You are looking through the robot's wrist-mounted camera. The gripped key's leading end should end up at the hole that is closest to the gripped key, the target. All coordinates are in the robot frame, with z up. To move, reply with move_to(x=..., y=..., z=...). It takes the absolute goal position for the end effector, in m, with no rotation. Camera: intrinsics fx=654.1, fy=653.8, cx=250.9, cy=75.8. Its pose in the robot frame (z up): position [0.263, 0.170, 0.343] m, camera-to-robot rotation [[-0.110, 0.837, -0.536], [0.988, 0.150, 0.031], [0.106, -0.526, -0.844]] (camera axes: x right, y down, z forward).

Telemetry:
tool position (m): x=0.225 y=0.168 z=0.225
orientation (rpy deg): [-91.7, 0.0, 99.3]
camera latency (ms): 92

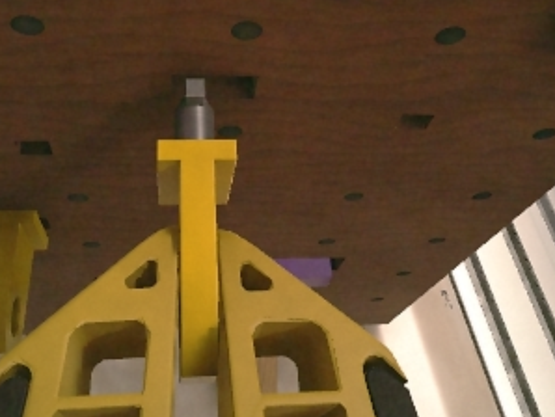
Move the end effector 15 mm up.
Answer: move_to(x=0.225, y=0.168, z=0.240)
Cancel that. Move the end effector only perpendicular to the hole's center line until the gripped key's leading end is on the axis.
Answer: move_to(x=0.224, y=0.172, z=0.222)
